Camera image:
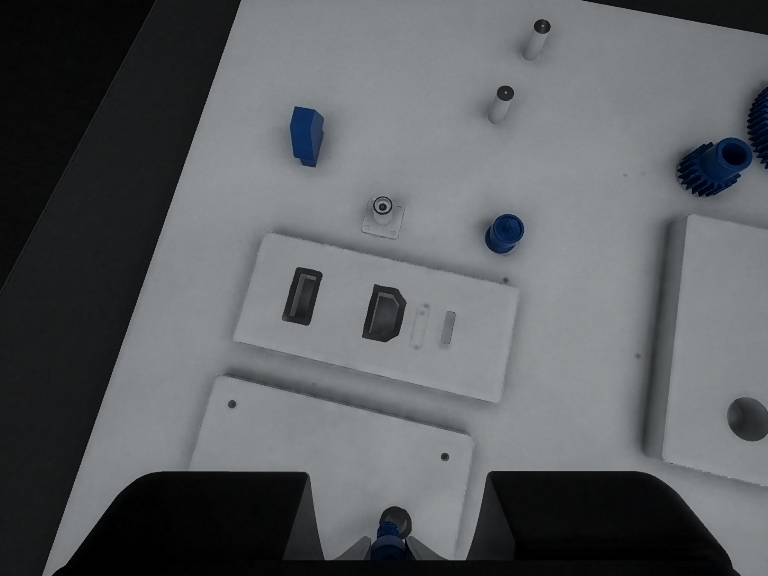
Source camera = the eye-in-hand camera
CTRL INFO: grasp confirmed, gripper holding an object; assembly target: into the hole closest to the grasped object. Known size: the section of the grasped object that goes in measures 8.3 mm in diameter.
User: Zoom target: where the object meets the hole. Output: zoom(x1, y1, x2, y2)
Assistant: zoom(350, 476, 450, 576)
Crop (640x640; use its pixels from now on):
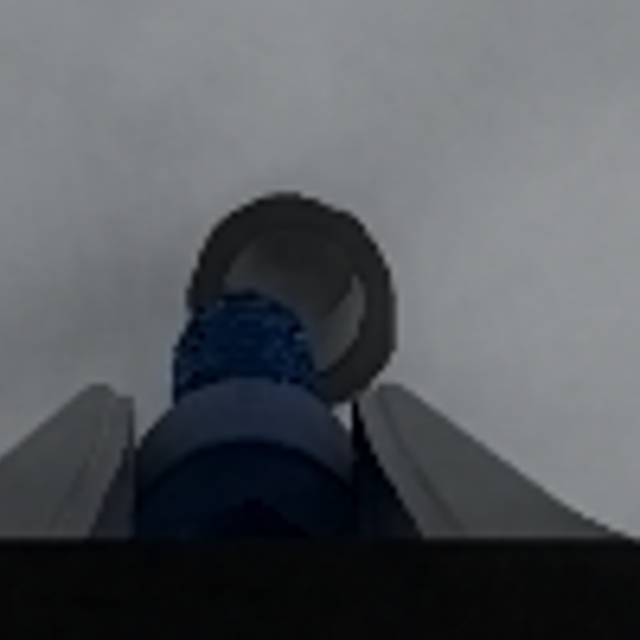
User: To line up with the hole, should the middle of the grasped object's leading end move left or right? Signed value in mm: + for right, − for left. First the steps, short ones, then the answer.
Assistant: Leading end at [243, 364], hole at [292, 306]
Gap along the axis ≈ 9.8 mm
Pushed straight in, it lands at [243, 306]
Its miss has a component of 48.4 px left
Scale that way ≈ 16.23 px/mm
Offset = 48.4 / 16.23 = 3.0 mm
Final answer: +3.0
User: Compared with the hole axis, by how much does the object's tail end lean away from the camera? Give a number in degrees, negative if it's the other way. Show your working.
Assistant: If it were straight, the object would be seen about 18° from end-on
It's seen about 19° from end-on
Its tail end leans 19 - 18 = 1° away from the camera, so its leading end points toward the camera
Final answer: +1
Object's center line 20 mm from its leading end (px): [248, 508]
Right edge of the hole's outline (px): [364, 305]
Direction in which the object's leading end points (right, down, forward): [0.00, 0.19, 0.98]
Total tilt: 1°
